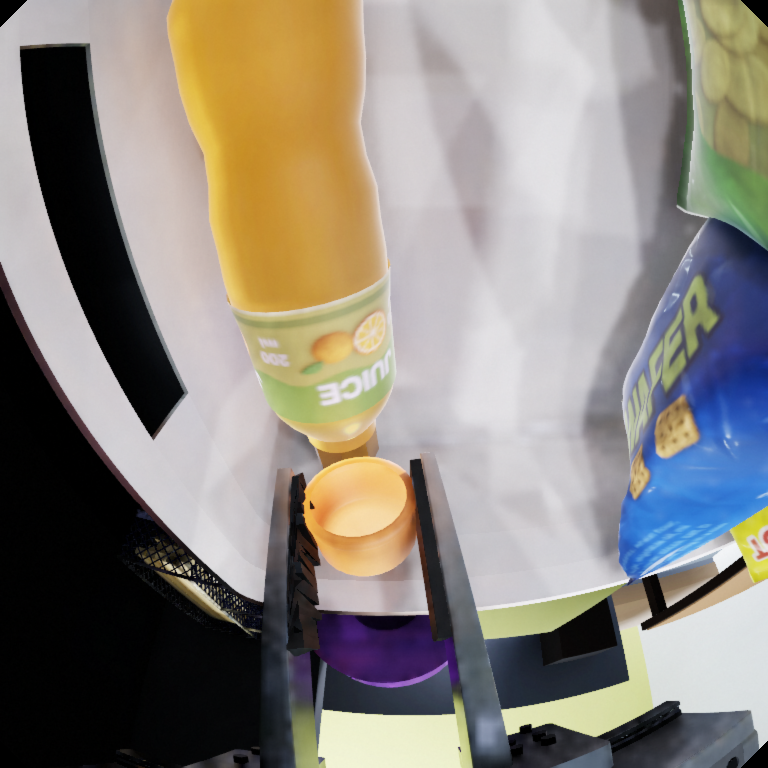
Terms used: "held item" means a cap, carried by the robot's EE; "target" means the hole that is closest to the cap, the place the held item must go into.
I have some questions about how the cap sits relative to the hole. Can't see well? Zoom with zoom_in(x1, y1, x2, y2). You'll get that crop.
zoom_in(210, 430, 460, 680)
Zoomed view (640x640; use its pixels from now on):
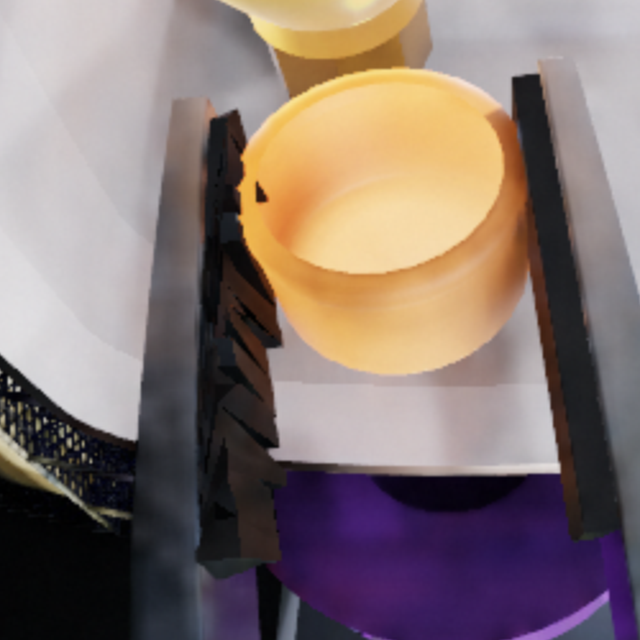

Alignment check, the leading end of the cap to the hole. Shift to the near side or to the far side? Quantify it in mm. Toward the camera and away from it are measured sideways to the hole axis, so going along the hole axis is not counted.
near side, 2.2 mm

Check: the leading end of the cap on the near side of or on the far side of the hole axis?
far side

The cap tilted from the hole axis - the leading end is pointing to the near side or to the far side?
near side

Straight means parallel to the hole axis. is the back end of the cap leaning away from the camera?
yes
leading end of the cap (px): [403, 271]
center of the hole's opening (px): [448, 423]
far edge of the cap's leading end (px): [381, 180]
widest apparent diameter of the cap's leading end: 250 px
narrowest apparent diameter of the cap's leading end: 199 px
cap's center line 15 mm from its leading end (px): [383, 194]
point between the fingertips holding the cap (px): [381, 131]
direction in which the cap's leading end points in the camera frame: [0.11, 0.84, 0.53]
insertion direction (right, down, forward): [0.08, 0.78, 0.62]
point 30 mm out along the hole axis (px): [431, 358]
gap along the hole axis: 53.4 mm
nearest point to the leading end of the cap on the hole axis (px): [413, 285]
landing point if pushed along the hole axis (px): [441, 412]
